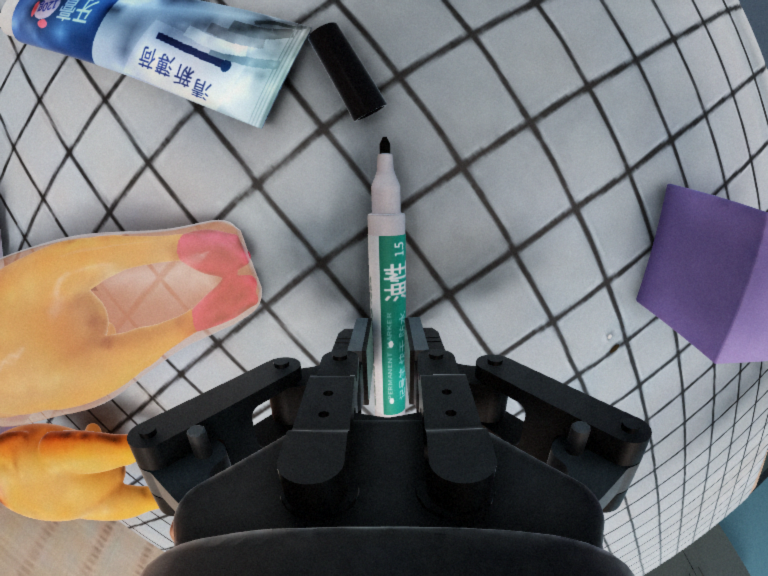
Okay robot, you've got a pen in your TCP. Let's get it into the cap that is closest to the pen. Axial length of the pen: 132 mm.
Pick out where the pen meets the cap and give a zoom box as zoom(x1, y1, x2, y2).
zoom(320, 90, 450, 220)
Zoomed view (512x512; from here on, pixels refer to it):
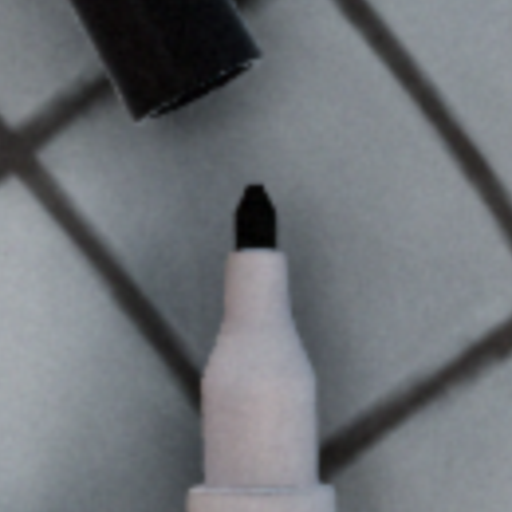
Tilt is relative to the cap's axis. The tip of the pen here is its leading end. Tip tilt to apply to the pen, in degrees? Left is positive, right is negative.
+26.7°
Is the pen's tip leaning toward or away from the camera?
It's leaning away from the camera.
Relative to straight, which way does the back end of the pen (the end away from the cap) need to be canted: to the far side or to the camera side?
Far side
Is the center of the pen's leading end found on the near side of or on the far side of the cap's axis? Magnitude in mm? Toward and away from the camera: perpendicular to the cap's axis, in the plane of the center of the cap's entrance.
Hard to tell from this view: probably between 16.0 mm to the near side and 4.0 mm to the far side. I'd look again from closer, or from another side.
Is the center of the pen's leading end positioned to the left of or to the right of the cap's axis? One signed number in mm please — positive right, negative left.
0.1
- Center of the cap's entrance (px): (200, 91)
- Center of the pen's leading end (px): (254, 184)
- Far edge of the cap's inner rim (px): (203, 95)
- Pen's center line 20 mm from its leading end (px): (258, 377)
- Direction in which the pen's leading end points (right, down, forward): [-0.02, -0.96, -0.27]
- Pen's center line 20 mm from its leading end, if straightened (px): (346, 353)
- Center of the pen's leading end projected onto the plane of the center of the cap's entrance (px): (201, 90)
